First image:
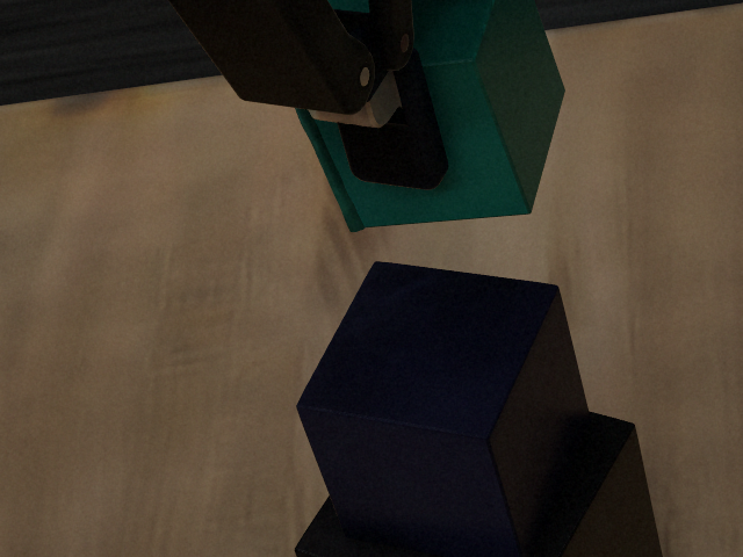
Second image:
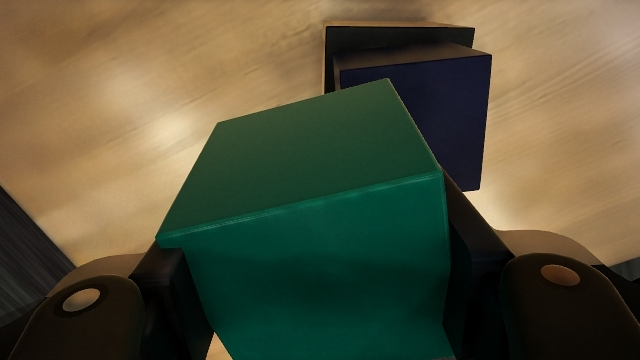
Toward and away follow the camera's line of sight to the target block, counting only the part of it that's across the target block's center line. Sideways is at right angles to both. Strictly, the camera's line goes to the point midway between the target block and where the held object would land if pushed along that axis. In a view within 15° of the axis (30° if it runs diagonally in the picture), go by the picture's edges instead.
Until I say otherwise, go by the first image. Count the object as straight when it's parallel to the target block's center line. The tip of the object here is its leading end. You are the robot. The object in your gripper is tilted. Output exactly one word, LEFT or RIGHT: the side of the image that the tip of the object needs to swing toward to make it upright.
LEFT

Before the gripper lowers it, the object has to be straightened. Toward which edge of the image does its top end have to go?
Right

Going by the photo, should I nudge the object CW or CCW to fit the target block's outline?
Nudge it 9.2° CW.

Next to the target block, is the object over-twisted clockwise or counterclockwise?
counterclockwise

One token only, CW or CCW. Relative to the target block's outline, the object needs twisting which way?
CW

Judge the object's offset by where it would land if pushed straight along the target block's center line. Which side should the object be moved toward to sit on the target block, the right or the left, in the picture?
left

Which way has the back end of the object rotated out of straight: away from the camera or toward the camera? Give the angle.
Away from the camera, 4.1°

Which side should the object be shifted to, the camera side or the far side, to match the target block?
The camera side, 27 mm.

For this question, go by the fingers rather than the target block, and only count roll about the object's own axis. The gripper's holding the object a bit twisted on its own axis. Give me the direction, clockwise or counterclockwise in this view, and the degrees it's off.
Counterclockwise, 11.2°
